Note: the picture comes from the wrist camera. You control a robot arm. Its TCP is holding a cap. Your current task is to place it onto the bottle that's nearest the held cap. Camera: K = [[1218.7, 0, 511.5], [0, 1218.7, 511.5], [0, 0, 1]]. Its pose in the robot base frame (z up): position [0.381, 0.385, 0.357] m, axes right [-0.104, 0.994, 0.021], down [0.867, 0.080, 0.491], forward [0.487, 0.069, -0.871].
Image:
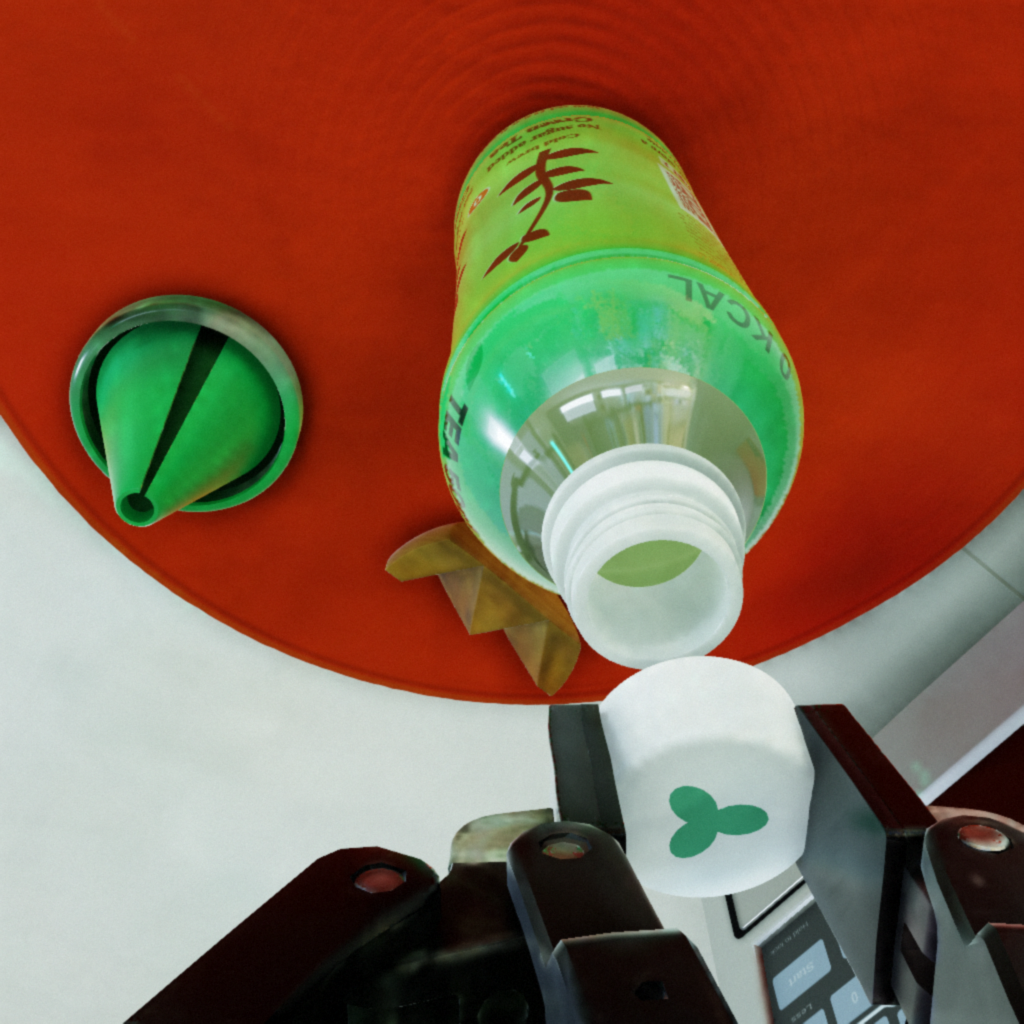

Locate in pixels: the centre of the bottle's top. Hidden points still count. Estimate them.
(658, 602)
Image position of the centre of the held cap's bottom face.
(691, 738)
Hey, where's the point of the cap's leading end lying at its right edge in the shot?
(798, 716)
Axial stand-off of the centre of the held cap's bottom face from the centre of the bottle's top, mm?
15 mm
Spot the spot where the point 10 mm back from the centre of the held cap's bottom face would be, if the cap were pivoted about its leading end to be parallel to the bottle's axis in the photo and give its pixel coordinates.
(703, 786)
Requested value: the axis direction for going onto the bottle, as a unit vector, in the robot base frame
[0.00, 0.00, -1.00]
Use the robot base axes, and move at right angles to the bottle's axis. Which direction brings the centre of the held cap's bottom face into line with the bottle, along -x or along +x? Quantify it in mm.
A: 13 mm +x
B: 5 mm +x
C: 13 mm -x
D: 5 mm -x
C
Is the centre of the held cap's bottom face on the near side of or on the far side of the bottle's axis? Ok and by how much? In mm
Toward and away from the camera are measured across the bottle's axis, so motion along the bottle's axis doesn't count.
14 mm to the far side
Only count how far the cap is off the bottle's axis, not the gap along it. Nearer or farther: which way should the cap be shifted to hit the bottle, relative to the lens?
Nearer
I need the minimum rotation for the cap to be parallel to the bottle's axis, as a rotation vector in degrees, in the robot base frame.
[0, -1, 0]
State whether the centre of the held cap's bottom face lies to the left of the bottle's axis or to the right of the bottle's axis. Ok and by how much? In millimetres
0 mm
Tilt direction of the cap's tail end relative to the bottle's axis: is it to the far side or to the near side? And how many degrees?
1 degree to the far side
